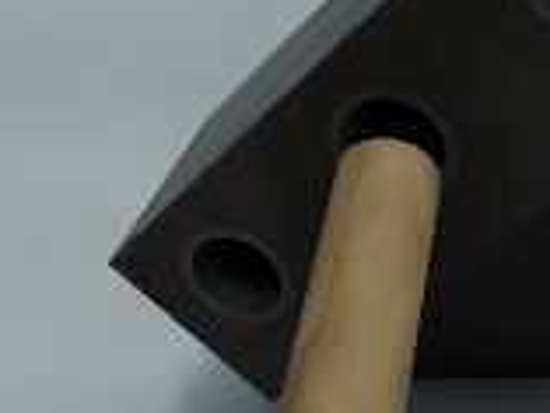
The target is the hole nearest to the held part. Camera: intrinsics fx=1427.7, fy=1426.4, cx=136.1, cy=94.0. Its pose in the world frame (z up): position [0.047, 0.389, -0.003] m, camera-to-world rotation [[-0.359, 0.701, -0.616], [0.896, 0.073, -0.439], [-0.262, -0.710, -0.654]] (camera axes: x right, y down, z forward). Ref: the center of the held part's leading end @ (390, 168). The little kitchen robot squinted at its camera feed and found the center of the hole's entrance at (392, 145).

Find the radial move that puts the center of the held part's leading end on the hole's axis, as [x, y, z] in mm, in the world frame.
[0.3, -1.3, -1.2]
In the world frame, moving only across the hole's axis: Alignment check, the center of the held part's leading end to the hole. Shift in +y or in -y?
-y
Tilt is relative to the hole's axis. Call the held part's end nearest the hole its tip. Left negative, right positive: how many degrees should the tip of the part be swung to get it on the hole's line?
10°
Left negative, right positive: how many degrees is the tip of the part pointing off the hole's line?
-10°
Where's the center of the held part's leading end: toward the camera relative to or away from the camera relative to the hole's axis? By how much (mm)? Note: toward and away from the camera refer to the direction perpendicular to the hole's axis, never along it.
toward, 1.6 mm
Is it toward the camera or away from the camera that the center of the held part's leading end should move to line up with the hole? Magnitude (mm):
away, 1.6 mm
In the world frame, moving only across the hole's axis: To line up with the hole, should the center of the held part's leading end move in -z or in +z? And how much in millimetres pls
-z, 1.2 mm
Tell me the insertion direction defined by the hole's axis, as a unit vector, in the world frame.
[-0.98, 0.00, -0.22]
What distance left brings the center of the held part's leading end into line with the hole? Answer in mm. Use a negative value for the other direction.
0.6
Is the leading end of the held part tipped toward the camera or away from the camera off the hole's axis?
toward
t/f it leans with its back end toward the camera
false
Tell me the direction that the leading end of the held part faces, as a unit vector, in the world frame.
[-0.98, -0.14, -0.12]
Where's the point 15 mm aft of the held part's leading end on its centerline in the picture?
(362, 306)
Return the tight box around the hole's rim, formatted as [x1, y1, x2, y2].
[340, 99, 446, 189]
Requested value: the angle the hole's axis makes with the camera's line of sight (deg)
38 degrees
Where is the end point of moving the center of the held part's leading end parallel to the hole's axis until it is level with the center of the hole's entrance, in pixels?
(406, 134)
